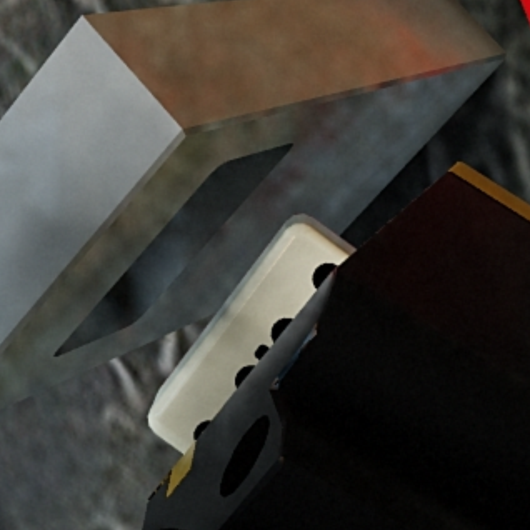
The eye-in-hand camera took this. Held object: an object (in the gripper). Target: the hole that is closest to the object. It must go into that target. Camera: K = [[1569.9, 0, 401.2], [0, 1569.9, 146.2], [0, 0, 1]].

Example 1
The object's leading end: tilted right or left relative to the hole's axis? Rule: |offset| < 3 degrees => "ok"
Left
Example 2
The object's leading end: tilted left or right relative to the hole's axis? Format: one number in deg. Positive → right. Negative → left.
-13
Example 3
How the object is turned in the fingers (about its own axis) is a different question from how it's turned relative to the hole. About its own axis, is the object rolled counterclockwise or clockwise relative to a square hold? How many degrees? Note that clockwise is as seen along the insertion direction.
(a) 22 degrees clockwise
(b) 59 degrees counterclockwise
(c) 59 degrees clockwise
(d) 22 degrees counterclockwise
a
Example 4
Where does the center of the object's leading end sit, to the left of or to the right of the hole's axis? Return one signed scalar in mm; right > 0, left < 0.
0
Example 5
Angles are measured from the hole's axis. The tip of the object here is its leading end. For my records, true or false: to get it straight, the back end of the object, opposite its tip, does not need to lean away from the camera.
True
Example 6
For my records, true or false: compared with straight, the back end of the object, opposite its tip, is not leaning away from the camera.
False
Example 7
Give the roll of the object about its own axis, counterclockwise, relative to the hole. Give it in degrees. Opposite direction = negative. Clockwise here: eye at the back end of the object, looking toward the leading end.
-22
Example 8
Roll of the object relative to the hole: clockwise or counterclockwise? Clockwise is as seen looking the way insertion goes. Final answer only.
Clockwise
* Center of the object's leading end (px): x=220, y=310
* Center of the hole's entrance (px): x=174, y=249
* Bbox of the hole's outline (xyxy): [48, 141, 297, 360]
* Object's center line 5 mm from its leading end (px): x=256, y=336
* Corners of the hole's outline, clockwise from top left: x=219, y=163, x=297, y=141, x=135, y=323, x=48, y=360
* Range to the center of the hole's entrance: 18.4 cm
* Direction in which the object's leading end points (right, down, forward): [-0.80, -0.60, -0.08]
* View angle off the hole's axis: 76 degrees
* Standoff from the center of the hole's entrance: 9 mm
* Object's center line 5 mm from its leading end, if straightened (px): x=249, y=343
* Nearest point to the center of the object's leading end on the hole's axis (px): x=224, y=307
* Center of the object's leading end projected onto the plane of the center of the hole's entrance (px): x=170, y=252
